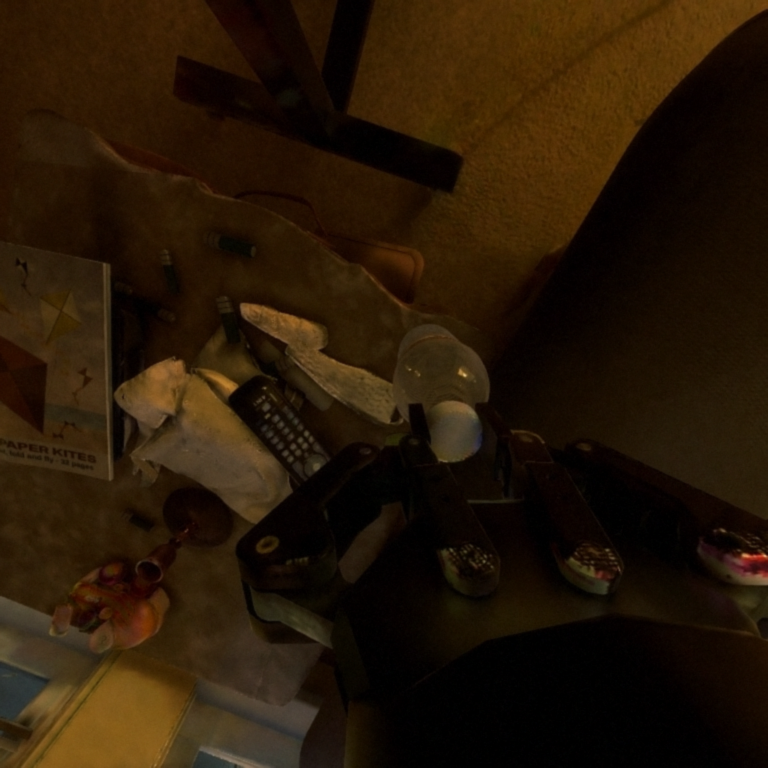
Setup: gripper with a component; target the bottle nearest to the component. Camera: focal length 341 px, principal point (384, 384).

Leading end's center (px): (449, 426)
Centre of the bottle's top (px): (448, 410)
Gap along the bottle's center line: 20 mm
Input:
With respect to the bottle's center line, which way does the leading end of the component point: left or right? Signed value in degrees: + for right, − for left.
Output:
-1
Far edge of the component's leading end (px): (457, 450)
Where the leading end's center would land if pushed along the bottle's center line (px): (445, 413)
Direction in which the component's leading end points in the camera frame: [0.00, -0.40, 0.92]
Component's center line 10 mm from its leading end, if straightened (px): (452, 435)
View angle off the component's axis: 32°
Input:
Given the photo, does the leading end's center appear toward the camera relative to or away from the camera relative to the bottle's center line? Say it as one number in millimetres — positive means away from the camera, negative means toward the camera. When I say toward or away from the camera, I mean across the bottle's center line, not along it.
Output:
1
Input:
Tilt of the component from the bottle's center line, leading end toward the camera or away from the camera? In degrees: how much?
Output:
Toward, 9°
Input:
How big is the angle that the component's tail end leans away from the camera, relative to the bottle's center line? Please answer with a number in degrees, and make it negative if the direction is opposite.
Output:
9
